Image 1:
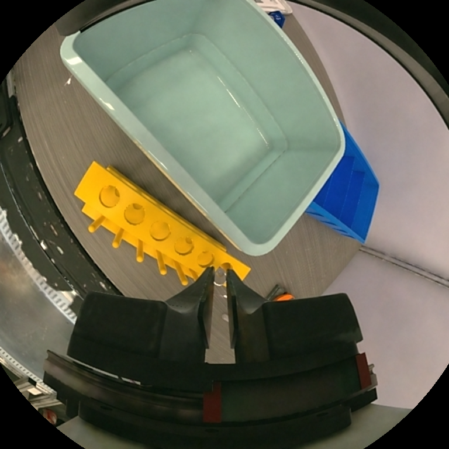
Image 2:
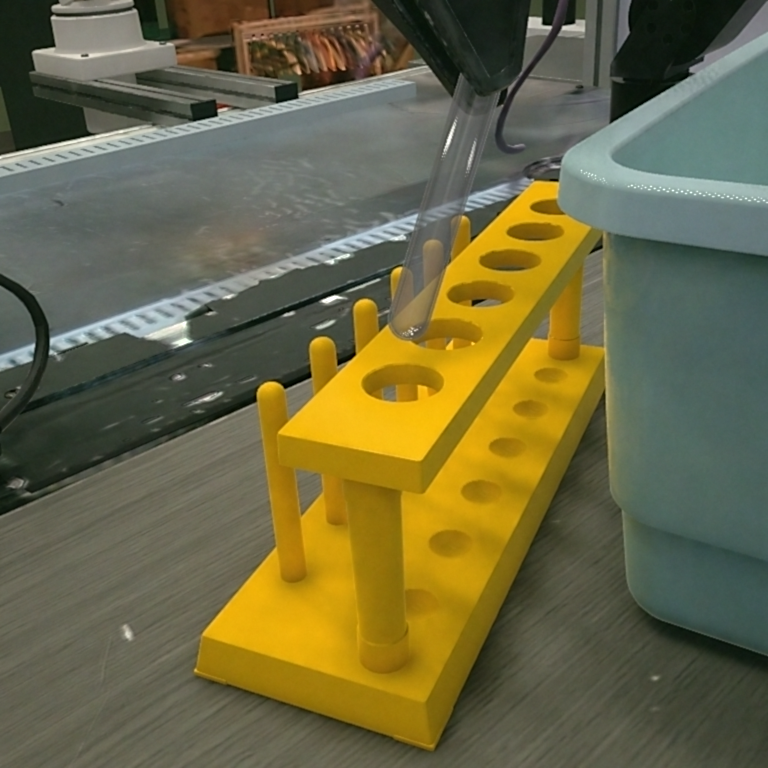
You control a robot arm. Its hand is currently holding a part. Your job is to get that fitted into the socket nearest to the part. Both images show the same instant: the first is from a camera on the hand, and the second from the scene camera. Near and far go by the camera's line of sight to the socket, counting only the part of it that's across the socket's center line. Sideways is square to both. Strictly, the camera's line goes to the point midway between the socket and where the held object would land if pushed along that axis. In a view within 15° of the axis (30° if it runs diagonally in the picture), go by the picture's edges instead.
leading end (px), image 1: x=220, y=272
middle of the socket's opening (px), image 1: x=225, y=270
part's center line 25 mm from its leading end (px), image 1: x=220, y=273
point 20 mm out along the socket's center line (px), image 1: x=232, y=277
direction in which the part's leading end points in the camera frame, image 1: [-0.02, 0.20, 0.98]
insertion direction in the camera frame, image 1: [-0.41, -0.23, 0.88]
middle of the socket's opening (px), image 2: x=403, y=381
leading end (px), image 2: x=402, y=340
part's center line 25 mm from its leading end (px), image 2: x=429, y=252
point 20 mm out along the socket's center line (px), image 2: x=399, y=312
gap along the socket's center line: 7.3 mm
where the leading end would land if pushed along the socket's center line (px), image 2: x=403, y=364
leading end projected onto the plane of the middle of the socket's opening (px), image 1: x=218, y=269

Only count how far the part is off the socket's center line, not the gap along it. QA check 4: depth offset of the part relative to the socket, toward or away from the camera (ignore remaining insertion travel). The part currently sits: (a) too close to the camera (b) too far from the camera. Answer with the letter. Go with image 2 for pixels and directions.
b

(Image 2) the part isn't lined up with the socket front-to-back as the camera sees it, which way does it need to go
forward, toward the camera

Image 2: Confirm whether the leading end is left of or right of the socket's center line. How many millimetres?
right, 0.3 mm

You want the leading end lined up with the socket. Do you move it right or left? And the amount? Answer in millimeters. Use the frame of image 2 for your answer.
left, 0.3 mm

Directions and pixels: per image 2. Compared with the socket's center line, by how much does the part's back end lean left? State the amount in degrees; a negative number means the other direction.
-20

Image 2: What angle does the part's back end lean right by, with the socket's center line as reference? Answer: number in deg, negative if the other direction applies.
20

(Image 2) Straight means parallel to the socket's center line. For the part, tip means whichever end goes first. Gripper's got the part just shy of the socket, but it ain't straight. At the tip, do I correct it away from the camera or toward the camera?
Away

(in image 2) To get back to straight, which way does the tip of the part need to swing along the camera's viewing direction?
Away from the camera
